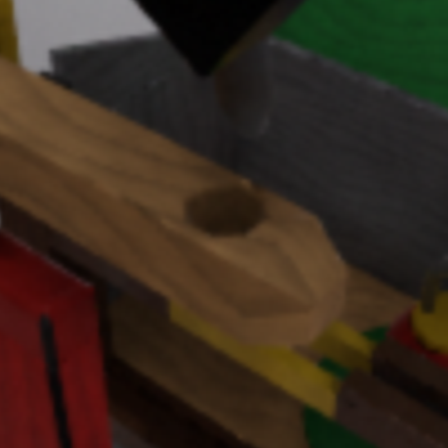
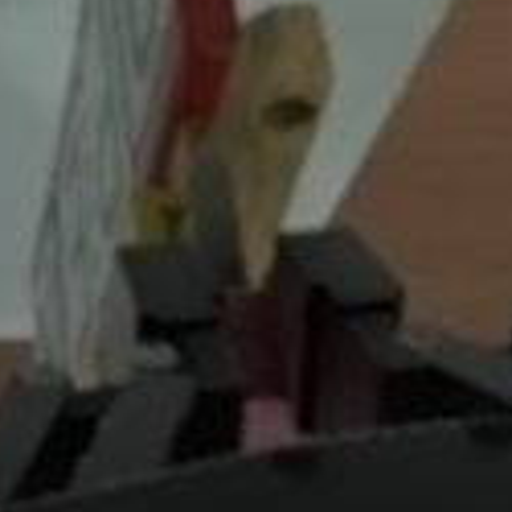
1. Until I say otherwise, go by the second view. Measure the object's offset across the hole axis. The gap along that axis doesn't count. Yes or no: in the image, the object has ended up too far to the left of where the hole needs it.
Yes
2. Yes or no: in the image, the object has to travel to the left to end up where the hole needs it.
No
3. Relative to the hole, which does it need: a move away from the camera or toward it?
toward
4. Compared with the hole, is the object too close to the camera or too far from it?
Too far
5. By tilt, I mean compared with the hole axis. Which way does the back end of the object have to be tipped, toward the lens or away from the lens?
Toward the lens
